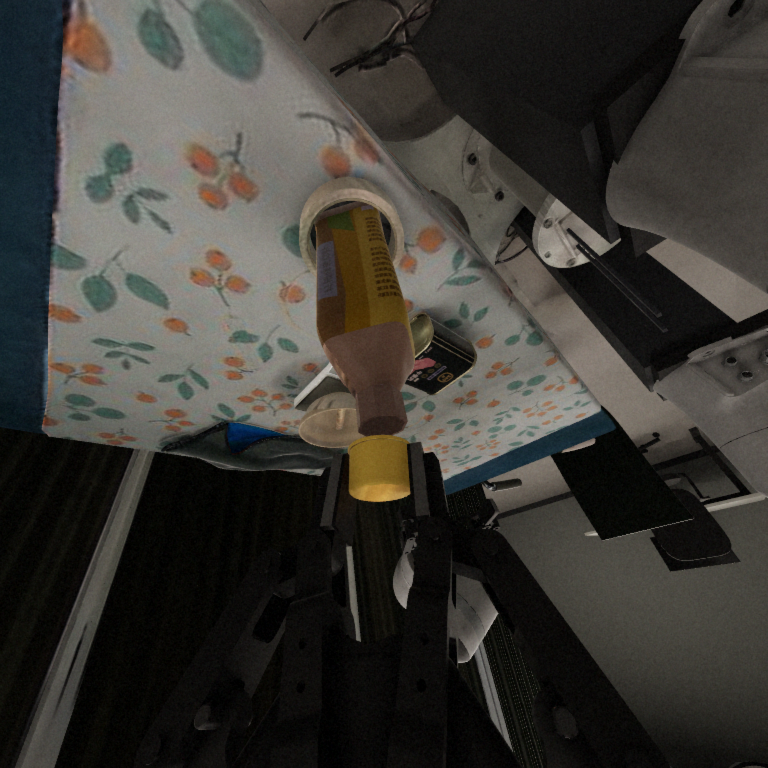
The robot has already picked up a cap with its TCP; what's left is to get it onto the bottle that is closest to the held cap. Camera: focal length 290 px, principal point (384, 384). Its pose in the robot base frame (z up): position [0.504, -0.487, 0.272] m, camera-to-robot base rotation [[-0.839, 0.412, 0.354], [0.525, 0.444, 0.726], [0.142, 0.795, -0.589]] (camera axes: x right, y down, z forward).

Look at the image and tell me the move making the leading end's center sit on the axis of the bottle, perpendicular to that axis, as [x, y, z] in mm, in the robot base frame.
[-4.6, -1.3, 0.0]
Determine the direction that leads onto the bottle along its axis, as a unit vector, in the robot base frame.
[0.00, 0.00, -1.00]
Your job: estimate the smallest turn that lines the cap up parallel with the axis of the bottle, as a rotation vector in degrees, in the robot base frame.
[-3, -5, 0]
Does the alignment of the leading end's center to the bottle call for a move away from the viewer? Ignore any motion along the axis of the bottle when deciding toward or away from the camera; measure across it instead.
No
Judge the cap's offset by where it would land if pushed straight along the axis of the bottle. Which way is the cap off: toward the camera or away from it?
Away from the camera, 3.3 mm.
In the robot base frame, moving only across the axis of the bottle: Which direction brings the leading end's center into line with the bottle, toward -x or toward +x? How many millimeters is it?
-x, 4.6 mm
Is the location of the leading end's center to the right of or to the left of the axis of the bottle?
Left
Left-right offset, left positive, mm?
3.4 mm
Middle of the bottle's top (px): (382, 427)
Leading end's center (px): (379, 449)
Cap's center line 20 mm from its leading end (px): (381, 488)
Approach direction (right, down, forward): [-0.14, -0.80, 0.59]
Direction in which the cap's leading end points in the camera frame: [-0.04, -0.80, 0.60]
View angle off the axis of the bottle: 62 degrees
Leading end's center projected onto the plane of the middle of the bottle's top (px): (377, 431)
